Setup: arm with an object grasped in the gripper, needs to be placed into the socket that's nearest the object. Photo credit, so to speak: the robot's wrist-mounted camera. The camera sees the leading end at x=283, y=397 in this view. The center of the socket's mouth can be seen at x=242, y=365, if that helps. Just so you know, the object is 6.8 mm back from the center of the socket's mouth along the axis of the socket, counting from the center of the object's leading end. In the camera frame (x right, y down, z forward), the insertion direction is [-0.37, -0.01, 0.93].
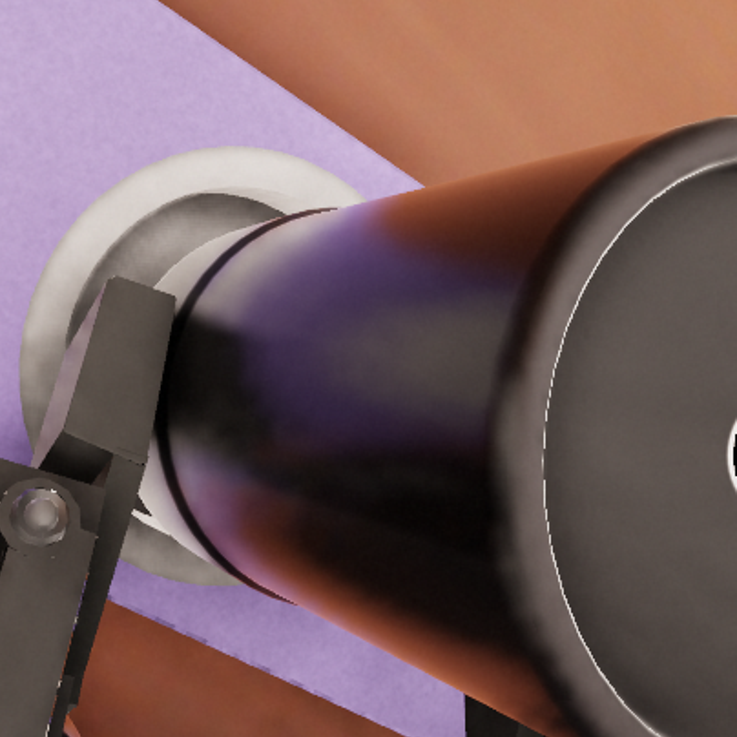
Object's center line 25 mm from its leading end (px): x=378, y=409
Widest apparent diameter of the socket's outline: 360 px
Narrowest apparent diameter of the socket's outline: 334 px
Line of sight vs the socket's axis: 21 degrees
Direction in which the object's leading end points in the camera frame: [-0.38, 0.06, 0.92]
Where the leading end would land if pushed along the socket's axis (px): x=263, y=391
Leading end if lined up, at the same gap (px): x=261, y=370

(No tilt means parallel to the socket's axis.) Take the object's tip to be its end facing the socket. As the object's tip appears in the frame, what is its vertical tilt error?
Tip tilted down

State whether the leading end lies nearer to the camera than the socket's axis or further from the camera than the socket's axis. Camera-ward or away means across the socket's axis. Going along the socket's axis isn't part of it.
Further

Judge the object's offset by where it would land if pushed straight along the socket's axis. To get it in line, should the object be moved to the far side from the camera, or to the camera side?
To the camera side, 3.8 mm.

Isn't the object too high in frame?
No

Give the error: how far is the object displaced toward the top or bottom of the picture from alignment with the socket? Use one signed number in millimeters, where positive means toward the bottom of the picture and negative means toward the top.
+2.5 mm
